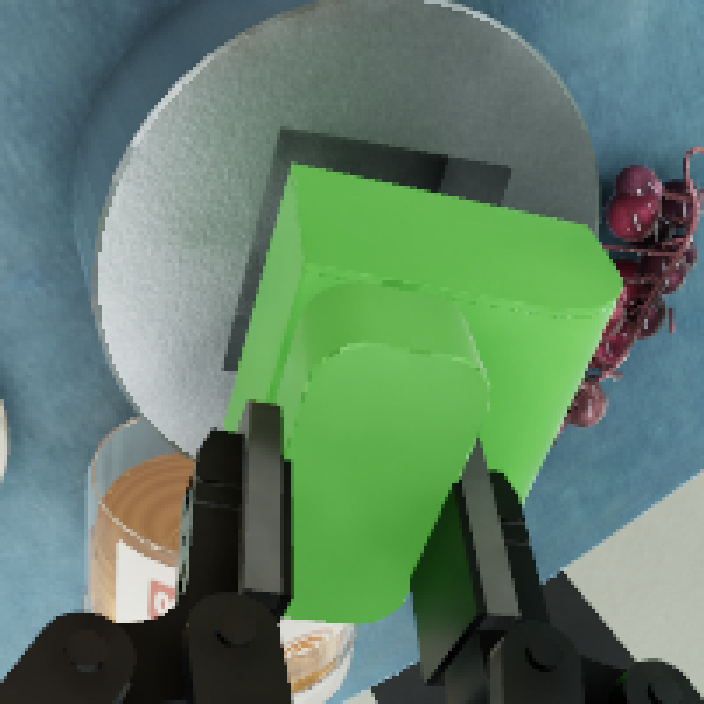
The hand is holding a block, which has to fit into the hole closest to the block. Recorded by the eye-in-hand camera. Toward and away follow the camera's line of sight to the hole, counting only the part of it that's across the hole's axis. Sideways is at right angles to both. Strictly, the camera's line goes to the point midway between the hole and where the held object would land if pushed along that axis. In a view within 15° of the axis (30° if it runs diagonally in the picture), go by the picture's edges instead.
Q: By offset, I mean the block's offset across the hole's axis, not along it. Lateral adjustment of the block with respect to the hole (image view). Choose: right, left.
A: Right
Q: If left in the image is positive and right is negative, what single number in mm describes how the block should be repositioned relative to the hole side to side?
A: -3.2 mm
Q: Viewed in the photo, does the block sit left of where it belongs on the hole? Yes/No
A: Yes
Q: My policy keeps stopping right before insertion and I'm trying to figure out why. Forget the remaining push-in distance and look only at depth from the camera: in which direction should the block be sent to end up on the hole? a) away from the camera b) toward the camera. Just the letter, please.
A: a
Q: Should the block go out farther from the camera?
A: Yes
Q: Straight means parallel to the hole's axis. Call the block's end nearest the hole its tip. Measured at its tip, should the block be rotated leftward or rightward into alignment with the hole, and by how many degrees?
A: Leftward, 14°
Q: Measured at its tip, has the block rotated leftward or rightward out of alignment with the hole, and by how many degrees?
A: Rightward, 14°
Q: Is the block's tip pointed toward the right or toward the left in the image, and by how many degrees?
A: Toward the right, 14°
